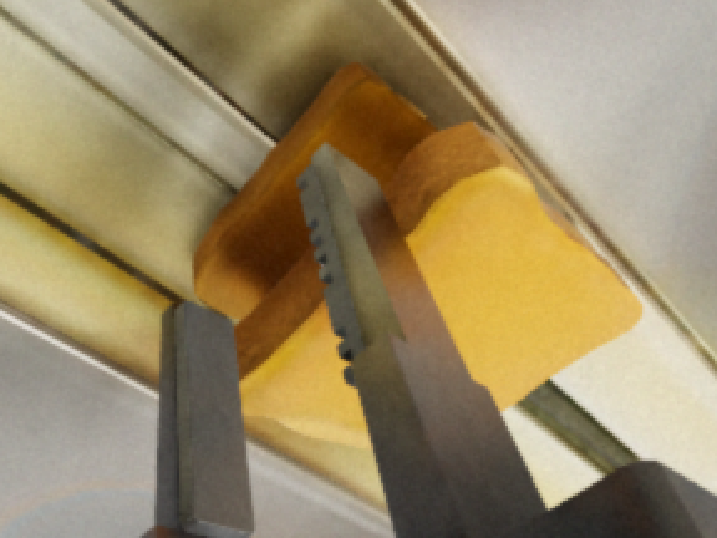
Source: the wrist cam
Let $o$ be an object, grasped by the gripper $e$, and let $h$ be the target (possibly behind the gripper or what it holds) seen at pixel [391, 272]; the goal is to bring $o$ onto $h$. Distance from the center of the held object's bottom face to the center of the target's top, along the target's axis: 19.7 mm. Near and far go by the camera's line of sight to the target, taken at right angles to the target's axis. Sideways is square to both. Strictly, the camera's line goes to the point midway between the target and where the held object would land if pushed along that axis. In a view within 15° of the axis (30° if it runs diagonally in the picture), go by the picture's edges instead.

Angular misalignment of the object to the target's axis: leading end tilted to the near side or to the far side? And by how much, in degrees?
near side, 19 deg
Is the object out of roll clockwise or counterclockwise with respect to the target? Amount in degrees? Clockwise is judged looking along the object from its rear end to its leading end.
clockwise, 5 deg
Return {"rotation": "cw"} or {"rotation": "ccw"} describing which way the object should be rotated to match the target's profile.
{"rotation": "ccw"}
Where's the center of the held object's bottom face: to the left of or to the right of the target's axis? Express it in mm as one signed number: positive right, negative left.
4
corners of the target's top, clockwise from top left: [363, 64], [583, 254], [410, 416], [177, 292]
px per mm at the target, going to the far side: 3.1
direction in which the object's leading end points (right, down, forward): [-0.34, -0.76, 0.55]
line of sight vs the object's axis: 60 deg
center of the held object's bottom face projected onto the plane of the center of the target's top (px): [403, 265]
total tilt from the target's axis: 19 deg
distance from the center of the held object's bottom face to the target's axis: 4 mm
